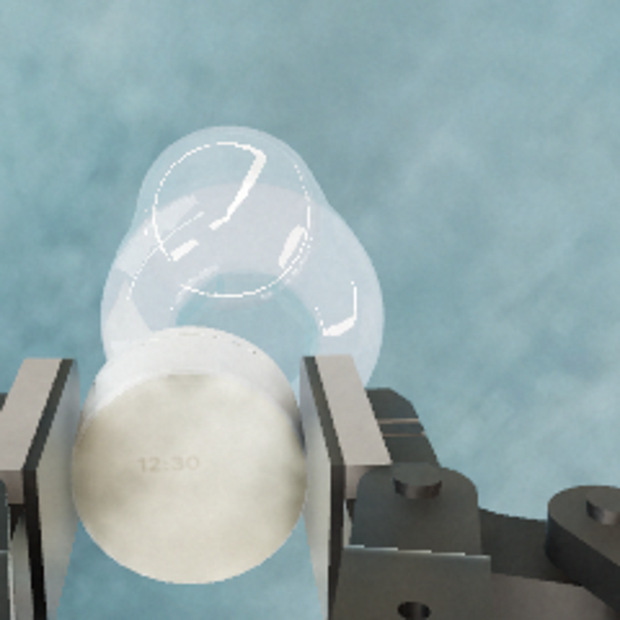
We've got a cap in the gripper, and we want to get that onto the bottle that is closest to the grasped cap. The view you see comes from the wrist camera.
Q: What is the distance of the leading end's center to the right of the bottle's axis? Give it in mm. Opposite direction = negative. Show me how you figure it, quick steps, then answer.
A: Leading end at [191, 428], bottle at [246, 361]
Gap along the axis ≈ 31.7 mm
Pushed straight on, it lands at [195, 367]
Its miss has a component of 51.5 px to the left
Scale that way ≈ 5.86 px/mm
Offset = 51.5 / 5.86 = 8.8 mm
Final answer: -8.8
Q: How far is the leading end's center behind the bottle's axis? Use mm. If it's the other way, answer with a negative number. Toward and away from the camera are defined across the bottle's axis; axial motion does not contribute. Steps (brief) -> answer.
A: Leading end at [191, 428], bottle at [246, 361]
Gap along the axis ≈ 31.7 mm
Pushed straight on, it lands at [195, 367]
Its miss has a component of 5.7 px away from the viewer
Scale that way ≈ 5.63 px/mm
Offset = 5.7 / 5.63 = 1.0 mm
Final answer: 1.0
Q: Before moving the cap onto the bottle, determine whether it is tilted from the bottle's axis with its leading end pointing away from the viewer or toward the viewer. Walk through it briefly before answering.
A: Leading end at [191, 428]
10 mm back along its center line: [190, 459]
If it were straight, that would be at [189, 452]
The difference has a component of 6.7 px away from the viewer
At about 6.92 px/mm, that's 6.7 / 6.92 = 1.0 mm
Its tail end leans asin(1.0 / 10) = 6° that way, so its leading end points toward the viewer
Final answer: Toward
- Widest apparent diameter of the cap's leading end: 219 px
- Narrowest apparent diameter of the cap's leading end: 198 px
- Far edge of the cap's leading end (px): [193, 524]
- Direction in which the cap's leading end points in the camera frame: [-0.03, -0.35, 0.94]
